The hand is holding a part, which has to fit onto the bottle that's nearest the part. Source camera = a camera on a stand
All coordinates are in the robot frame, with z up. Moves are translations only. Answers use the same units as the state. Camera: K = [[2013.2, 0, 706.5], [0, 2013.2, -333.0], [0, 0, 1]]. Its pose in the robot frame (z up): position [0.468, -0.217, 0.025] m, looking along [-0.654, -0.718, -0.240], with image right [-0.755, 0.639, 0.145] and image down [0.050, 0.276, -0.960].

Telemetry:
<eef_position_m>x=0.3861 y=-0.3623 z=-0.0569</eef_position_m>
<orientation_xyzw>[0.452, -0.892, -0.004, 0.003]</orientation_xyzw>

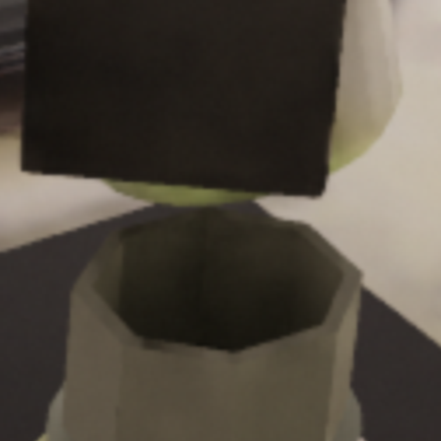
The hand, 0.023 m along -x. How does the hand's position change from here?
x=-0.0230 y=0.0000 z=0.0000
